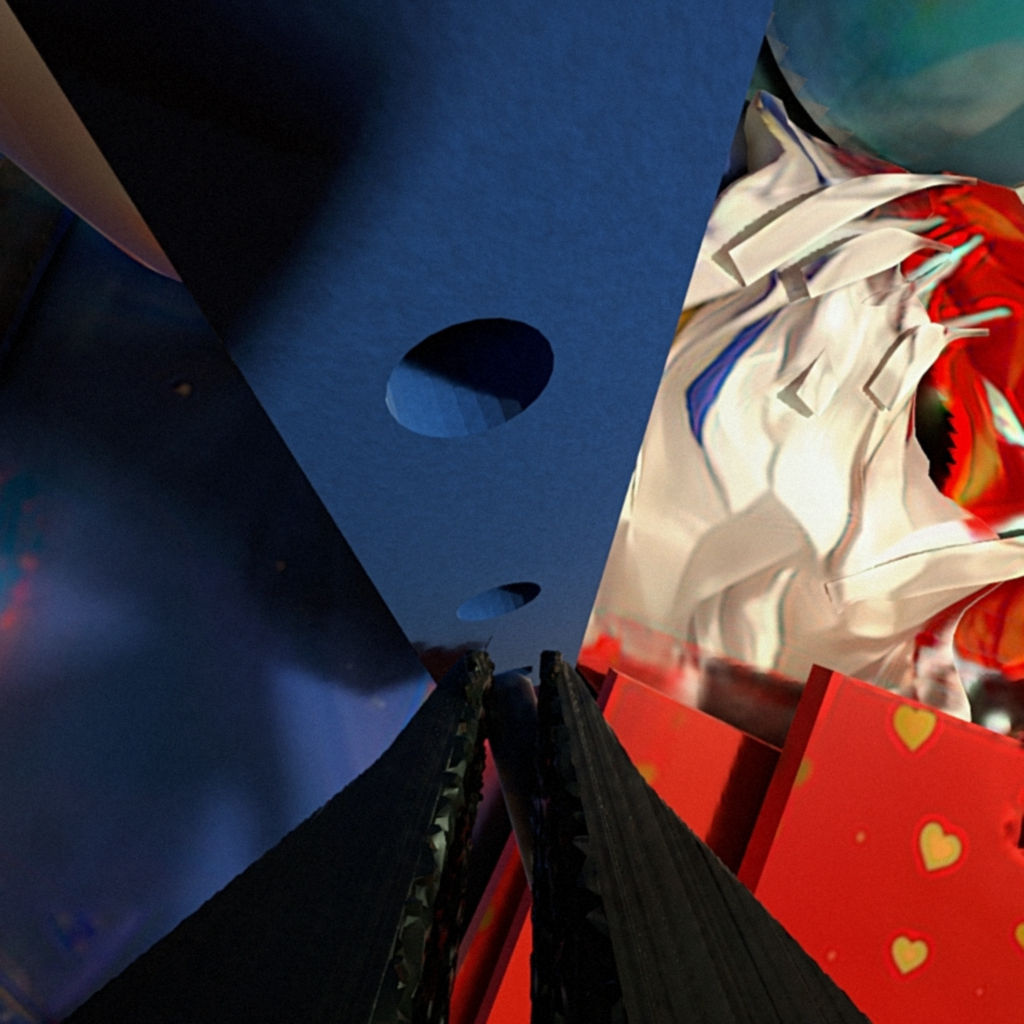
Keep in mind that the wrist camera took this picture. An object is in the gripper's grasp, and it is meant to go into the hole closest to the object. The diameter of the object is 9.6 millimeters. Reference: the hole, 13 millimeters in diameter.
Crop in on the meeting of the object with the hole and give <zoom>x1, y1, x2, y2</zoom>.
<zoom>360, 520, 660, 820</zoom>
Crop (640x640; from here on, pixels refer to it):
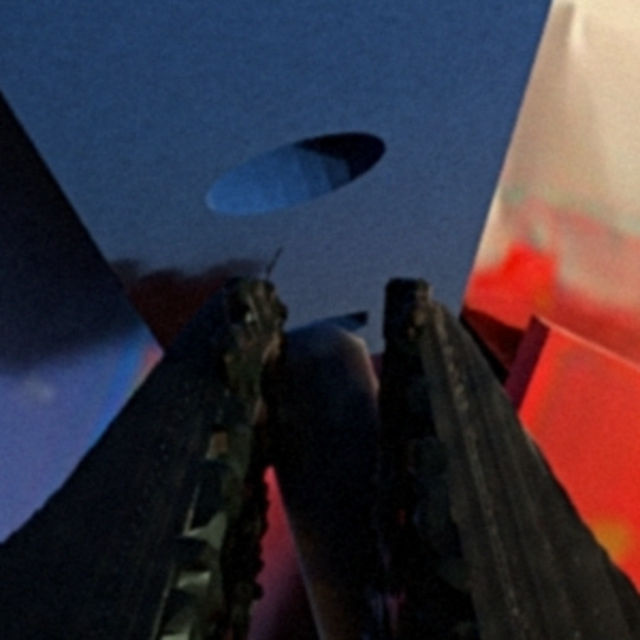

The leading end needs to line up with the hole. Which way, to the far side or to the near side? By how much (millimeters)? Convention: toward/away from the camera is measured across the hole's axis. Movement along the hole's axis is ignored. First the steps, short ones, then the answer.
Leading end at (296, 329), hole at (296, 175)
Gap along the axis ≈ 6.4 mm
Pushed straight in, it lands at (273, 253)
Its miss has a component of 66.9 px to the far side
Scale that way ≈ 3.94 px/mm
Offset = 66.9 / 3.94 = 17.0 mm
So: Near side, 17.0 mm

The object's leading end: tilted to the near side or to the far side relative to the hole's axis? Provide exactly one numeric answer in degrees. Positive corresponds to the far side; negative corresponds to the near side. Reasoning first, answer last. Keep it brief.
If it were straight, the object would be seen about 78° from end-on
It's seen about 95° from end-on
Its back end leans 95 - 78 = 17° to the far side, so its leading end points to the near side
So: -17

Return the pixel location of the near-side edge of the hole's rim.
(288, 143)

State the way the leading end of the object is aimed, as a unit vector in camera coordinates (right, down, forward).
[-0.29, -0.94, 0.15]

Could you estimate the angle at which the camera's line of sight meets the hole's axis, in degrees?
71°

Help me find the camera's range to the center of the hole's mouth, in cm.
9.4 cm

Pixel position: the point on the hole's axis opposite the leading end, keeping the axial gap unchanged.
(324, 261)

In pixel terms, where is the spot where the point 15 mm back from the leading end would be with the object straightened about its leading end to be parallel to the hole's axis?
(355, 525)
